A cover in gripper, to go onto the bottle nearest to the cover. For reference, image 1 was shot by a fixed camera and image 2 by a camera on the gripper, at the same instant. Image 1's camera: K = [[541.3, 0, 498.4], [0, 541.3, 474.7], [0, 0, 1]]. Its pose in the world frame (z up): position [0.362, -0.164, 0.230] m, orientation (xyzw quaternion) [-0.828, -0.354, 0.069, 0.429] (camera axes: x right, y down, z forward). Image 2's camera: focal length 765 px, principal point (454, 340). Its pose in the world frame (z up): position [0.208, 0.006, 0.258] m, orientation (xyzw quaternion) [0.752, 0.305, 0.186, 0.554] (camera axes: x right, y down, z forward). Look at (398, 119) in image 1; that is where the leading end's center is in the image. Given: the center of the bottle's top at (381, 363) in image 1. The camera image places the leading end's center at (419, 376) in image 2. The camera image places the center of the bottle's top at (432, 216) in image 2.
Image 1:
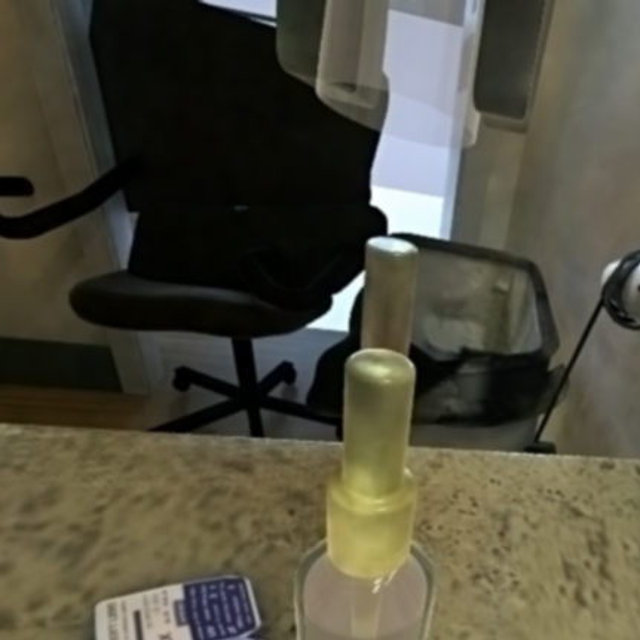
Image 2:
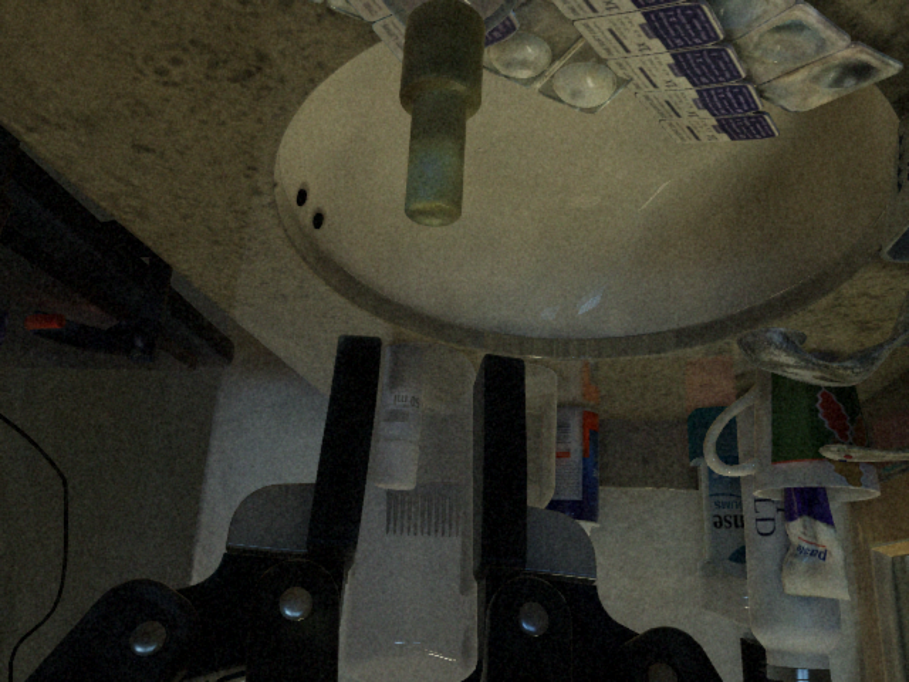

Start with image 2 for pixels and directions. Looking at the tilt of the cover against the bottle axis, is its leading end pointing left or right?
left
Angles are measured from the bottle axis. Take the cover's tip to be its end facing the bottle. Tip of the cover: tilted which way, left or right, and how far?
2° to the left
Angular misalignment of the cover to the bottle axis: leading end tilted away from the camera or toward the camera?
away
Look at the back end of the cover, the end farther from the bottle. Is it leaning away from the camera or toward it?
Toward it
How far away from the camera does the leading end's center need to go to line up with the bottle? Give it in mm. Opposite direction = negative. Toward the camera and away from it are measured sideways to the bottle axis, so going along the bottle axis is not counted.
3
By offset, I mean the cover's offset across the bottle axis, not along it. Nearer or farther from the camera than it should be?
nearer
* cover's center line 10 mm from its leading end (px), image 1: (411, 32)
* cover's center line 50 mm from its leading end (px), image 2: (409, 642)
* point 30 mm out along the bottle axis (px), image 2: (422, 352)
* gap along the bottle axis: 36 mm
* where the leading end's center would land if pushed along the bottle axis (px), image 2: (432, 210)
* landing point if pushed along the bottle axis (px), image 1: (383, 356)
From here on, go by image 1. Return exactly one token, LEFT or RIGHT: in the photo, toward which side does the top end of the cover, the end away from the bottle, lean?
RIGHT
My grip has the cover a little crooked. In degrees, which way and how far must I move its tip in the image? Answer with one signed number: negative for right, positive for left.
-6°
